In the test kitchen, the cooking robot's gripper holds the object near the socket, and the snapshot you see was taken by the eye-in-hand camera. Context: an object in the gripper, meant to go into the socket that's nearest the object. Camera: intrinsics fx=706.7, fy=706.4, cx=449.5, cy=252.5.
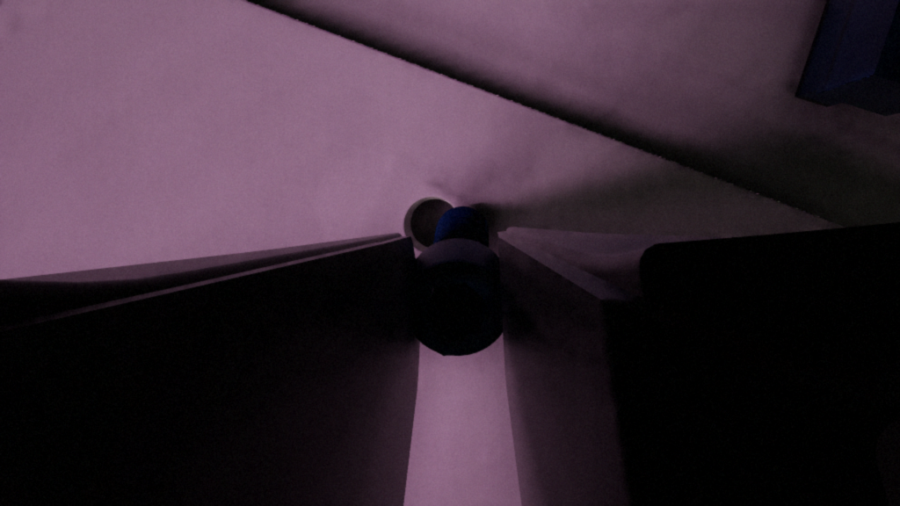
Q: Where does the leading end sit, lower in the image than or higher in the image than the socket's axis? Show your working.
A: Leading end at (462, 229), socket at (432, 225)
Gap along the axis ≈ 3.4 mm
Pushed straight in, it lands at (462, 229)
Its miss has a component of 4.2 px toward the bottom of the picture
Scale that way ≈ 6.38 px/mm
Offset = 4.2 / 6.38 = 0.7 mm
So: lower

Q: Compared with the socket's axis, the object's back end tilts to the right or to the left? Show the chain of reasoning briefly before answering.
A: Leading end at (462, 229)
20 mm back along its center line: (458, 283)
If it were straight, that would be at (462, 234)
The difference has a component of 4.4 px to the left
At about 8.03 px/mm, that's 4.4 / 8.03 = 0.5 mm
Its back end leans asin(0.5 / 20) = 1° that way, so its leading end points to the right
So: left

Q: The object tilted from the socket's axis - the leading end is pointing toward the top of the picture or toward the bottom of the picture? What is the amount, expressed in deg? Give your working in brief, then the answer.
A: Leading end at (462, 229)
20 mm back along its center line: (458, 283)
If it were straight, that would be at (462, 234)
The difference has a component of 49.6 px toward the bottom of the picture
At about 8.0 px/mm, that's 49.6 / 8.0 = 6.2 mm
Its back end leans asin(6.2 / 20) = 18° that way, so its leading end points toward the top of the picture
So: up, 18°
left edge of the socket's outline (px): (404, 225)
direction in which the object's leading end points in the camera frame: [0.04, -0.36, 0.93]
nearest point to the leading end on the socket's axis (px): (431, 225)
